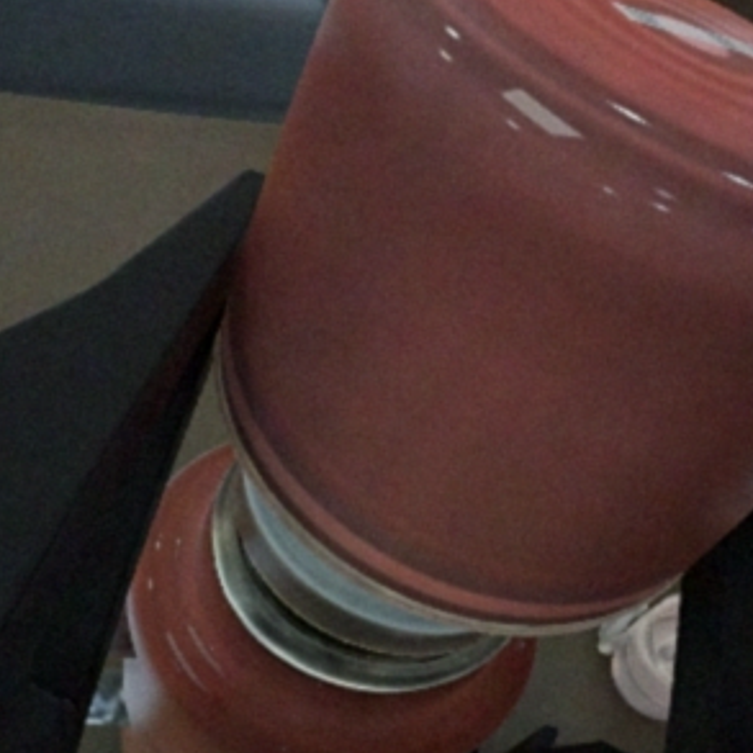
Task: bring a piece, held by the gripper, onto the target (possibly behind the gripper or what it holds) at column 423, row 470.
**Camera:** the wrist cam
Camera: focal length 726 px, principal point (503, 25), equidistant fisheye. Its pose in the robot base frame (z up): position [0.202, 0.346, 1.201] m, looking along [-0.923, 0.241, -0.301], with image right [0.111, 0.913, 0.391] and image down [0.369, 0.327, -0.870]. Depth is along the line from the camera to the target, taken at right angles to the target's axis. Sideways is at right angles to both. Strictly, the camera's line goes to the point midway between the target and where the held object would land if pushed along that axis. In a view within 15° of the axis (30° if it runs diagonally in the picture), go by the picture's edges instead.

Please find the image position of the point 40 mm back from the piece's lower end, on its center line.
(647, 118)

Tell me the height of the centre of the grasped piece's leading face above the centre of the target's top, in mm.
24.9 mm

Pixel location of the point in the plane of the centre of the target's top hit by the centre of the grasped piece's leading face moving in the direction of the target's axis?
(417, 493)

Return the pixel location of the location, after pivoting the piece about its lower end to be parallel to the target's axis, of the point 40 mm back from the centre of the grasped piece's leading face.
(646, 118)

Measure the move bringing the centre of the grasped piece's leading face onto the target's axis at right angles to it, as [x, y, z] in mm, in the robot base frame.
[-4.3, 1.0, 0.0]

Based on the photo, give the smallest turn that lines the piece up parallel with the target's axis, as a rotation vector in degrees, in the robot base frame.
[0, 0, 0]

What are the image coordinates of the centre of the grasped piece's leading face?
(484, 391)

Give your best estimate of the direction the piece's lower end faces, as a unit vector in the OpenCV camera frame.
[-0.39, 0.87, 0.30]

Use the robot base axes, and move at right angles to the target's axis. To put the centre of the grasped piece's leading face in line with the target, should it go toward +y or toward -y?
+y

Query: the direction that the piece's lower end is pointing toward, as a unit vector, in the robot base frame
[0.00, 0.00, -1.00]

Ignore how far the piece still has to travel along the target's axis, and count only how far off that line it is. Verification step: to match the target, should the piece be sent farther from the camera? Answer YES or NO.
YES

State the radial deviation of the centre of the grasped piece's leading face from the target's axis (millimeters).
4.4 mm
